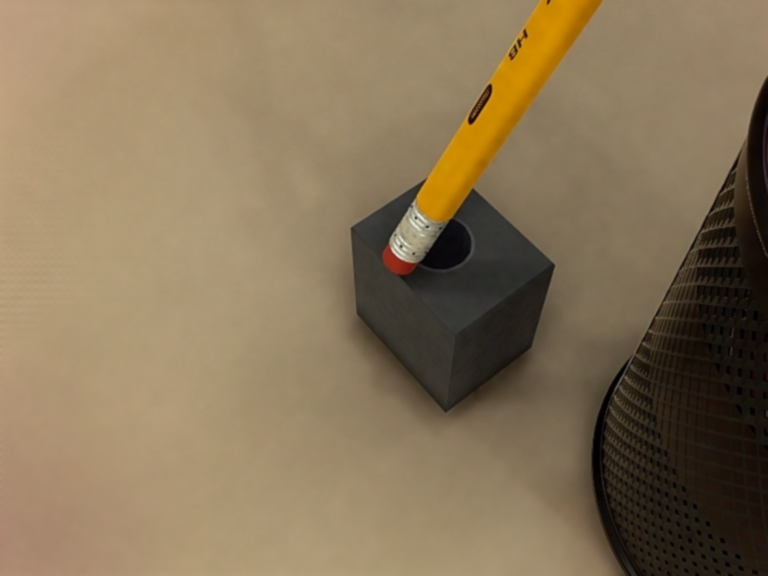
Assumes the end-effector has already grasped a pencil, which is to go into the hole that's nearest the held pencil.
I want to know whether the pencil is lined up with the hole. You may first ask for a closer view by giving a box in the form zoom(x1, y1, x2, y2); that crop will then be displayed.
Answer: zoom(280, 180, 560, 460)
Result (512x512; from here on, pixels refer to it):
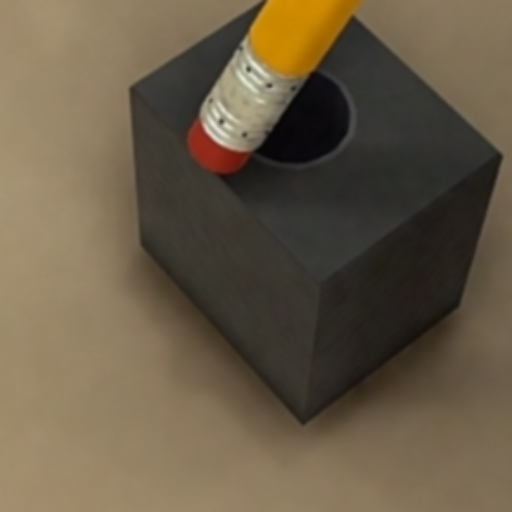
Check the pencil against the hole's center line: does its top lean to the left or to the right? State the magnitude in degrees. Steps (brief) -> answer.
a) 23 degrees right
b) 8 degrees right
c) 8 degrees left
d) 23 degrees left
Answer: Bottom at (214, 150)
20 mm back along its center line: (297, 25)
If it were straight, that would be at (215, 35)
The difference has a component of 81.2 px to the right
At about 10.49 px/mm, that's 81.2 / 10.49 = 7.7 mm
Its top leans asin(7.7 / 20) = 23° that way, so its bottom points to the left
So: a
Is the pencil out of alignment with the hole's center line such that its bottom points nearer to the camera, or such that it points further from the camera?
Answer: nearer
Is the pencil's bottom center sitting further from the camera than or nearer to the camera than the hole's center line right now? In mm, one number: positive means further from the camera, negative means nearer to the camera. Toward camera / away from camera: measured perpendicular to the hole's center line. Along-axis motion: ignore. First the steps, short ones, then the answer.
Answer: Bottom at (214, 150), hole at (291, 114)
Gap along the axis ≈ 3.1 mm
Pushed straight in, it lands at (214, 166)
Its miss has a component of 55.4 px nearer to the camera
Scale that way ≈ 7.75 px/mm
Offset = 55.4 / 7.75 = 7.1 mm
So: -7.1
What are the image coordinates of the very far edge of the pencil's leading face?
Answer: (214, 126)
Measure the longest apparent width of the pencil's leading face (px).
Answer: 63
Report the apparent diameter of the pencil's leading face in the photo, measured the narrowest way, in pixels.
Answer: 44
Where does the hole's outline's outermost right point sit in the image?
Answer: (350, 116)
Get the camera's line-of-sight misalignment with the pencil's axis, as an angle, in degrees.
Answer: 46
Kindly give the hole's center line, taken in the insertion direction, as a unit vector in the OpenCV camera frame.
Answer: [0.01, 0.52, 0.86]
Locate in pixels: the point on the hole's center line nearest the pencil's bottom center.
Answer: (293, 97)
